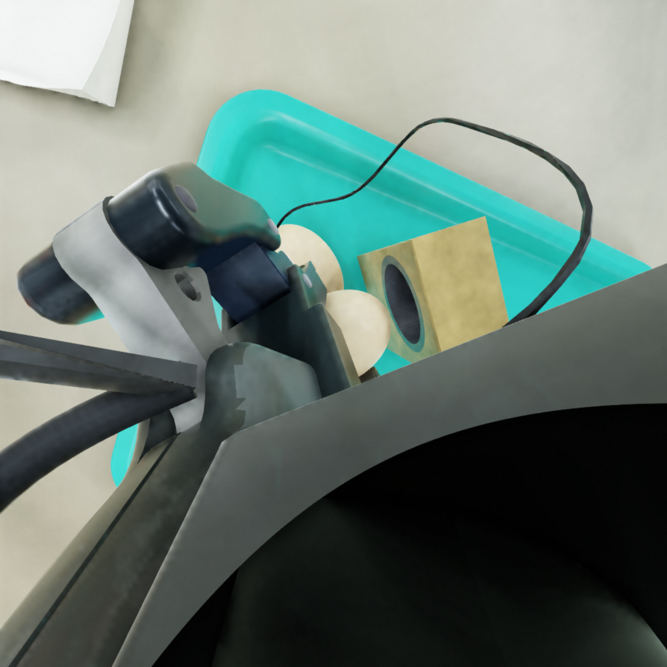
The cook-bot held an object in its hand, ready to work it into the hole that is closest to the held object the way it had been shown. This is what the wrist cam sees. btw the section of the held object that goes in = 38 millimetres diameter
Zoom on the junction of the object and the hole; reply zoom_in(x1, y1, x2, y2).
zoom_in(300, 230, 490, 420)
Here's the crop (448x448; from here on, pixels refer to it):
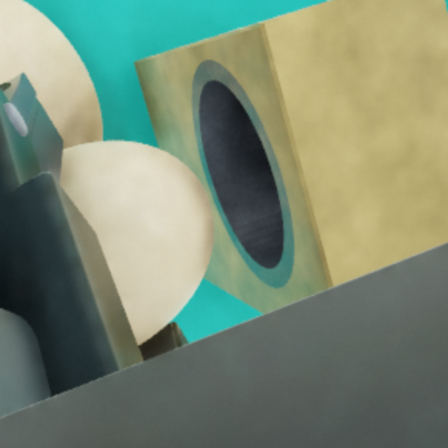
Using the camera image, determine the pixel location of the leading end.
(200, 185)
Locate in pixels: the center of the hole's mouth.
(238, 175)
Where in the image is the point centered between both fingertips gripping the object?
(80, 249)
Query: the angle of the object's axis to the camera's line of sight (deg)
78°
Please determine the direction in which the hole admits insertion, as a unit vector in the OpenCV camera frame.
[0.94, -0.32, 0.10]
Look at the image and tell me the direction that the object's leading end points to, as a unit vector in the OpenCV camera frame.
[0.86, -0.51, 0.05]
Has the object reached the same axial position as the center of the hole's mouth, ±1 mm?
No
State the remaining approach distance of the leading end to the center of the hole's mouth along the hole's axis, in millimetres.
10.8 mm
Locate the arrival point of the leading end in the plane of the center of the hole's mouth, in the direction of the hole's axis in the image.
(249, 169)
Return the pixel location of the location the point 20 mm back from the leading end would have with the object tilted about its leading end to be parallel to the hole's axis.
(108, 216)
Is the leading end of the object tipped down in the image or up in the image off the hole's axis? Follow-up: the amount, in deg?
Up, 12°
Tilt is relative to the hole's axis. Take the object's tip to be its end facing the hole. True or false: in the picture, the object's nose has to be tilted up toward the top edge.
False
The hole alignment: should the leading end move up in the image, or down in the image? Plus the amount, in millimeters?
Down, 0.5 mm
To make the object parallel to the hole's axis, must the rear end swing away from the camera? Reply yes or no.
No
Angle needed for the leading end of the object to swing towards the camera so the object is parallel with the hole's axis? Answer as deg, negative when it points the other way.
-3
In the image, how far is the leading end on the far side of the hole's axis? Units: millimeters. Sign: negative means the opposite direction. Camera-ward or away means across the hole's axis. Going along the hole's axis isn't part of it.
-8.7
